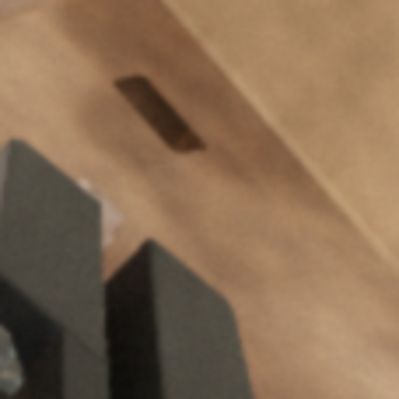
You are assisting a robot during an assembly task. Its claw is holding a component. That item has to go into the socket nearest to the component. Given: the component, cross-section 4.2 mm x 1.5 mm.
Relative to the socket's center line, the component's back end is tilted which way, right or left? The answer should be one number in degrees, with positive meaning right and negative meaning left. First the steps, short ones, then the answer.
Leading end at (100, 197)
10 mm back along its center line: (21, 318)
If it were straight, that would be at (9, 310)
The difference has a component of 15.0 px right
At about 15.61 px/mm, that's 15.0 / 15.61 = 1.0 mm
Its back end leans asin(1.0 / 10) = 6° that way, so its leading end points left
=> 6
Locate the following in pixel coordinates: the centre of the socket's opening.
(159, 114)
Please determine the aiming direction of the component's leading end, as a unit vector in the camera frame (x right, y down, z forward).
[0.50, -0.70, 0.50]
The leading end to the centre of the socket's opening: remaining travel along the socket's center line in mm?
7.5 mm
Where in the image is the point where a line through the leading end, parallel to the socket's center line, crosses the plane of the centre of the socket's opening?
(164, 118)
